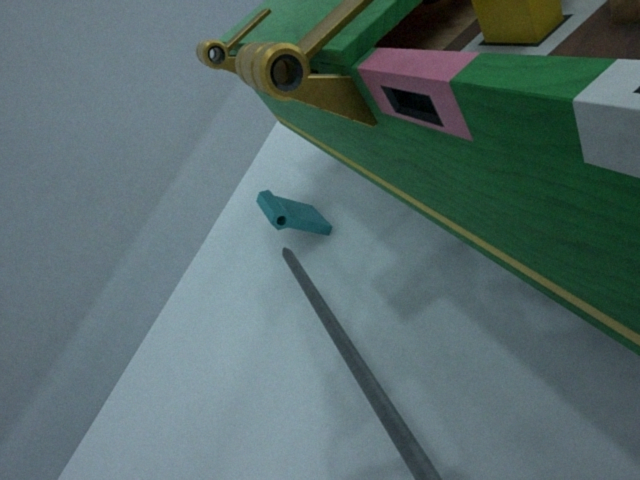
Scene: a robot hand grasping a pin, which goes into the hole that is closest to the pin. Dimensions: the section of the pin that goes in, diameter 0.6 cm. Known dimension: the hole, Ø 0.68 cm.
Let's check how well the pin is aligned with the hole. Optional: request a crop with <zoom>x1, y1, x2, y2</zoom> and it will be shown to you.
<zoom>220, 190, 320, 290</zoom>
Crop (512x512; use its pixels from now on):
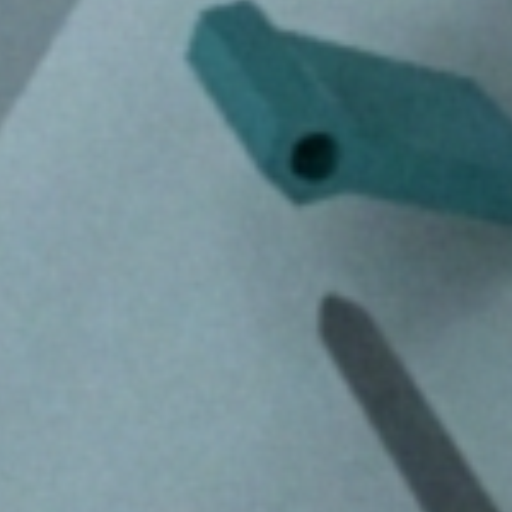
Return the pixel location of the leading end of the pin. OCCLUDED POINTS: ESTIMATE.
(329, 302)
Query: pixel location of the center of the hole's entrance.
(315, 157)
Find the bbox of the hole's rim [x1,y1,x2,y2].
[289, 132, 341, 181]
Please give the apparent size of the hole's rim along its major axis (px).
54
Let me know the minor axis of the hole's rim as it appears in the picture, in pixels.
47
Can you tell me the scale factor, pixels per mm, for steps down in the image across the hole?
7.2
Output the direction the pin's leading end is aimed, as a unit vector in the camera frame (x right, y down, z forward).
[-0.34, -0.39, 0.85]
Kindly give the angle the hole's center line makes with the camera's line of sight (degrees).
30
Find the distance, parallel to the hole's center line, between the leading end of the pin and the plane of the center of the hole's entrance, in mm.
33.9 mm
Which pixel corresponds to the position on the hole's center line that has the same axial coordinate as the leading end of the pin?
(404, 279)
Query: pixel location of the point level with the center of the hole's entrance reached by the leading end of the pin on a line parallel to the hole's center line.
(248, 176)
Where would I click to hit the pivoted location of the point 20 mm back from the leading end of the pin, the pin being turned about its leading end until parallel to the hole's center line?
(388, 393)
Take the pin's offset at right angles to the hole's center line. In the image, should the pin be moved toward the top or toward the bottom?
Top
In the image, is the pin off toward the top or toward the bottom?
Bottom
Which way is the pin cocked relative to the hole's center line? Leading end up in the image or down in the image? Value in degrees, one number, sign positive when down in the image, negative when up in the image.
4
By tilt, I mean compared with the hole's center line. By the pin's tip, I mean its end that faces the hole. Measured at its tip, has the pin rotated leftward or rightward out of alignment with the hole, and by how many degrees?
Rightward, 2°
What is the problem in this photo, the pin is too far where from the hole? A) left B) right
A
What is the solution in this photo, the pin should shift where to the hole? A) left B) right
B
